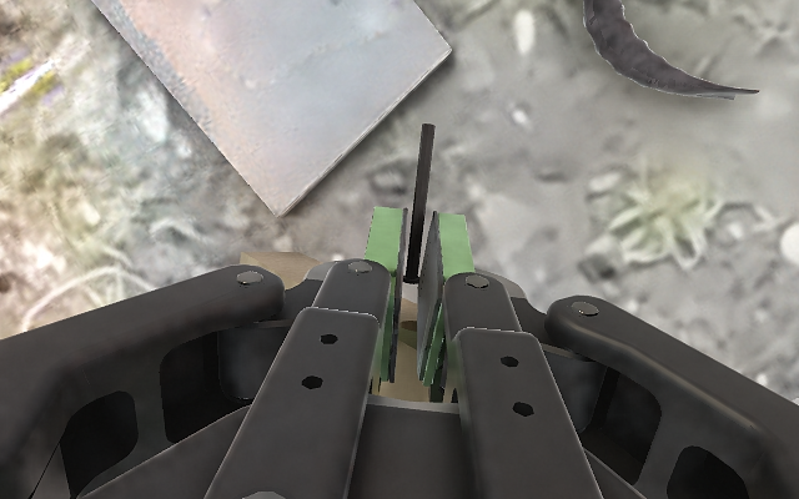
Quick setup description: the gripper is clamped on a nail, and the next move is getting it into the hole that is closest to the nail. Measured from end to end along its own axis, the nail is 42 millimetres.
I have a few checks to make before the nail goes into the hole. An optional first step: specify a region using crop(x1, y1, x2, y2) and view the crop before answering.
crop(290, 120, 540, 370)
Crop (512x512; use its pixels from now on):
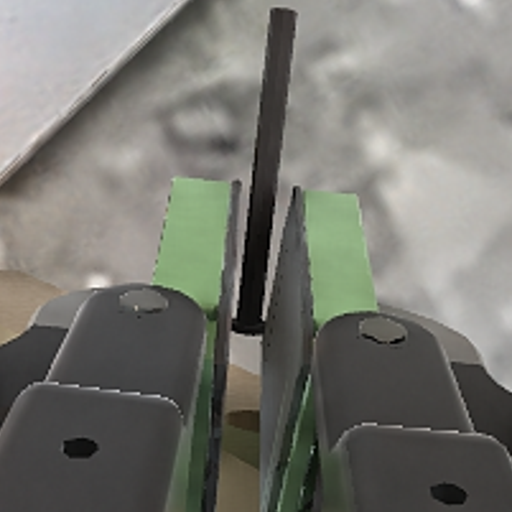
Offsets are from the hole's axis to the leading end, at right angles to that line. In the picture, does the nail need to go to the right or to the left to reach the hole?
It needs to go to the right.
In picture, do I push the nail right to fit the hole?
Yes
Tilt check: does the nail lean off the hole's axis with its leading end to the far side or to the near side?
Far side
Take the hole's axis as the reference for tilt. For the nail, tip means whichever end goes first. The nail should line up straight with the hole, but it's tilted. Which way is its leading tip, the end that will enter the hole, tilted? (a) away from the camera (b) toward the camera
a
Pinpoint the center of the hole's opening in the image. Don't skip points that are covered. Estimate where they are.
(260, 421)
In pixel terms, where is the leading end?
(247, 330)
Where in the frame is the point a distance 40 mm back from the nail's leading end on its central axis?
(282, 24)
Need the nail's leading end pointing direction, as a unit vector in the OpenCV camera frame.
[-0.10, 0.97, 0.21]
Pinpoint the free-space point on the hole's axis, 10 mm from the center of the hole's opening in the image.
(269, 349)
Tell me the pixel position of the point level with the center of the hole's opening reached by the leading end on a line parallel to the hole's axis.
(237, 419)
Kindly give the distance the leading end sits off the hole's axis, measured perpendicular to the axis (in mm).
3.2 mm
